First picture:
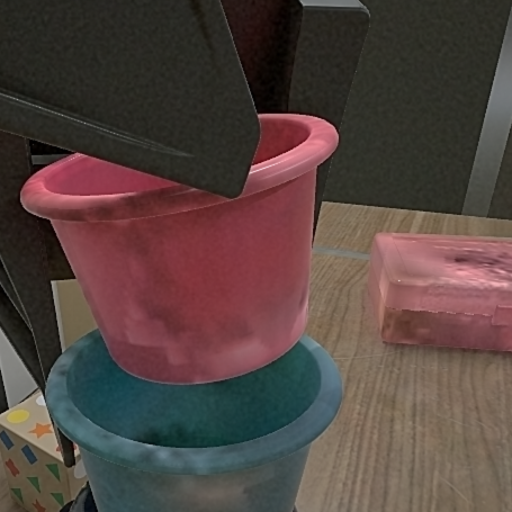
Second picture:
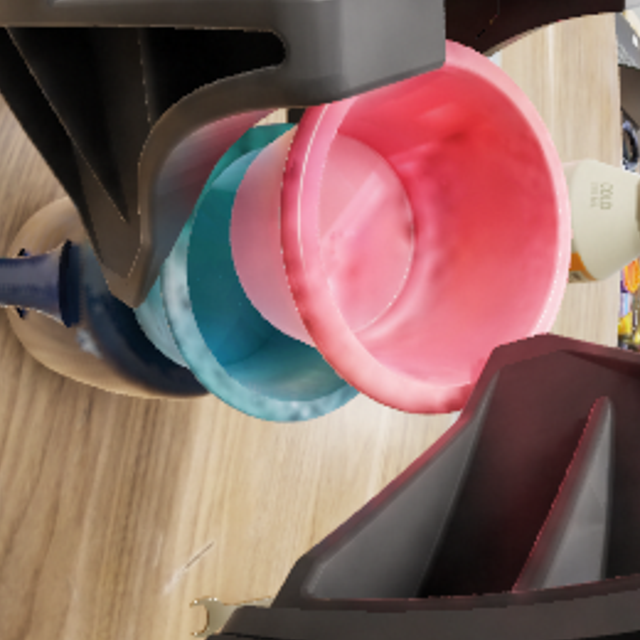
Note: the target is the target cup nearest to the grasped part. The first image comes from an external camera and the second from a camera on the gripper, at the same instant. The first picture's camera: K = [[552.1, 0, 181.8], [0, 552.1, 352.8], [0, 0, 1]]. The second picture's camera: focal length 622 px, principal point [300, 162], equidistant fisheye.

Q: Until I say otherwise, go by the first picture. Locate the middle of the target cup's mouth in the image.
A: [192, 367]
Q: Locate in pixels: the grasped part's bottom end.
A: [206, 328]
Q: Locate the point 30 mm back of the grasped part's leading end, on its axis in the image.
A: [186, 220]
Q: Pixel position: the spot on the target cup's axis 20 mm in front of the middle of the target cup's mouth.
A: [192, 297]
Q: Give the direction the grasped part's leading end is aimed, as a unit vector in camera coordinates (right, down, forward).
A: [0.18, 0.84, 0.51]
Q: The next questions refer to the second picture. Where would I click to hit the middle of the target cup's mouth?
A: [303, 271]
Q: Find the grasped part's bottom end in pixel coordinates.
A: [329, 234]
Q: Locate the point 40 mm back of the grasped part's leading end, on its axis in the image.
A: [438, 224]
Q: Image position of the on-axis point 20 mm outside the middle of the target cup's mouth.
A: [359, 267]
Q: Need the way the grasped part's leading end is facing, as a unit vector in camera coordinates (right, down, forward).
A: [-0.48, 0.14, 0.87]
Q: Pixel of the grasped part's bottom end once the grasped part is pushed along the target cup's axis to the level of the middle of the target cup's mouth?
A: [310, 236]
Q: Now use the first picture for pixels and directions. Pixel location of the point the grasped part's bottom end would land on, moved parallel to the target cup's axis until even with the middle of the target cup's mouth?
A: [206, 351]
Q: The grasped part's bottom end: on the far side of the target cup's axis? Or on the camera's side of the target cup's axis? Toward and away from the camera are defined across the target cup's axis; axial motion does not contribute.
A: far side
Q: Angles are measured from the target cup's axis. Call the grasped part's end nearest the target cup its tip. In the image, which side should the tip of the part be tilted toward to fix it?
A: Left
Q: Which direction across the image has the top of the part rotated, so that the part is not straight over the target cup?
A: Left
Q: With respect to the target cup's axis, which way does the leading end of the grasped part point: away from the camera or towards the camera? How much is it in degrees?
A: away, 1°
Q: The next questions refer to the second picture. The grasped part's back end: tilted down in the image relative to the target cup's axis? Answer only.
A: yes
